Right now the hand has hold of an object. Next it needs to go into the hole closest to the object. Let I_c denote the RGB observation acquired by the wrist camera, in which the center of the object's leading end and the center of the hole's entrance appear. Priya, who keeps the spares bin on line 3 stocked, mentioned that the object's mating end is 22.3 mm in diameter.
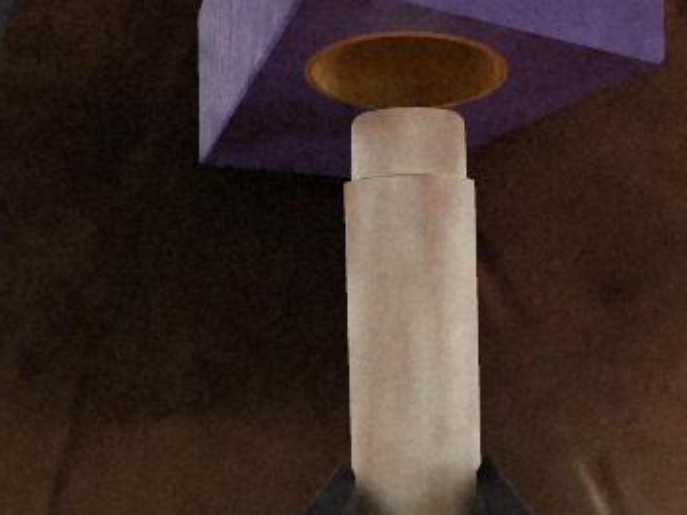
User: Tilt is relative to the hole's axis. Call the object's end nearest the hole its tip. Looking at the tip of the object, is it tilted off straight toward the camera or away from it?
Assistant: Toward
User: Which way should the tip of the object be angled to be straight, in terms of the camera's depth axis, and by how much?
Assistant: Away from the camera, 5°
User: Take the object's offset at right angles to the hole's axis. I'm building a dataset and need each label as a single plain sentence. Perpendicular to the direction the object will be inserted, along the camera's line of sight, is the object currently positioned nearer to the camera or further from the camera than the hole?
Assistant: It is positioned further from the camera.
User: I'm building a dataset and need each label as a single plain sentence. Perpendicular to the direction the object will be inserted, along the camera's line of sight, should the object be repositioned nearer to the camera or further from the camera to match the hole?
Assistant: It should be repositioned nearer to the camera.
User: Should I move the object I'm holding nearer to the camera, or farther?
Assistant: I should move it nearer.
